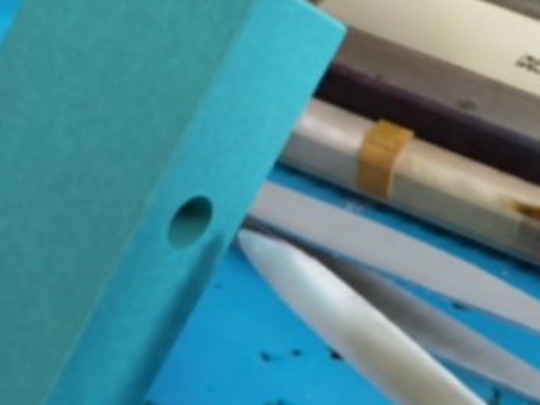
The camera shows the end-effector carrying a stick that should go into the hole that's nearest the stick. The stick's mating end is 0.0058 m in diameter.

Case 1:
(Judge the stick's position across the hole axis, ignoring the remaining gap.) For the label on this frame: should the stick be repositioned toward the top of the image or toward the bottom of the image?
Bottom

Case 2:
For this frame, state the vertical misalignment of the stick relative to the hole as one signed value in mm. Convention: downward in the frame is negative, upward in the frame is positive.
+2.6 mm

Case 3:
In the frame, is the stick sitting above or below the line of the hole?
Above

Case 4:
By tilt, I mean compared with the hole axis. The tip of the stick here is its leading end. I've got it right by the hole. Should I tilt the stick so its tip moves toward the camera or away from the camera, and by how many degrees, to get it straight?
Tip toward the camera, 8.3°

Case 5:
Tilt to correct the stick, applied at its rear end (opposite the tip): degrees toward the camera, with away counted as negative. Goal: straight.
-8.3°

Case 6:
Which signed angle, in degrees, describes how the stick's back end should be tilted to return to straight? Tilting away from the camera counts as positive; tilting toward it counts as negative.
+8.3°

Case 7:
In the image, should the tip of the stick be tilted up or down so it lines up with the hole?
down

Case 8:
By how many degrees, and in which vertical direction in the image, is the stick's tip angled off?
5.5° up

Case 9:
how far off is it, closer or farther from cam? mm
farther, 5.0 mm

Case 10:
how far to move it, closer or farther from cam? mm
closer, 5.0 mm
